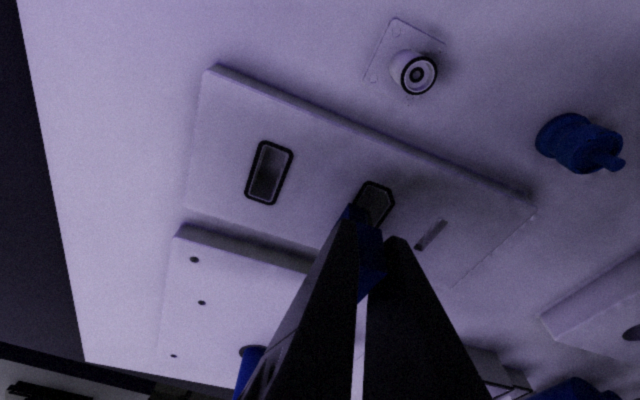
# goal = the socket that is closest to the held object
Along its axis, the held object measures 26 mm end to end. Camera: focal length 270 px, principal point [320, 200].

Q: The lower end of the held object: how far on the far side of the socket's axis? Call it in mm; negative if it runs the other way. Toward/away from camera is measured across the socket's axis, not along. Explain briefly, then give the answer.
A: Leading end at [348, 221], socket at [368, 211]
Gap along the axis ≈ 1.3 mm
Pushed straight in, it lands at [348, 219]
Its miss has a component of 5.4 px to the far side
Scale that way ≈ 2.18 px/mm
Offset = 5.4 / 2.18 = 2.5 mm
Answer: 2.5

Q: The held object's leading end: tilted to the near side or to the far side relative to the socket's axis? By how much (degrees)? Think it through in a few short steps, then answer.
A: If it were straight, the held object would be seen about 40° from end-on
It's seen about 46° from end-on
Its tail end leans 46 - 40 = 6° to the far side, so its leading end points to the near side
Answer: 6° to the near side

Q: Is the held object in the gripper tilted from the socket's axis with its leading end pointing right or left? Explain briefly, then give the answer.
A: Leading end at [348, 221]
10 mm back along its center line: [349, 243]
If it were straight, that would be at [350, 241]
The difference has a component of 1.8 px left
At about 3.03 px/mm, that's 1.8 / 3.03 = 0.6 mm
Its tail end leans asin(0.6 / 10) = 3° that way, so its leading end points right
Answer: right

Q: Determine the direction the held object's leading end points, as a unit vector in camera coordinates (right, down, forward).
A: [0.06, -0.66, 0.75]
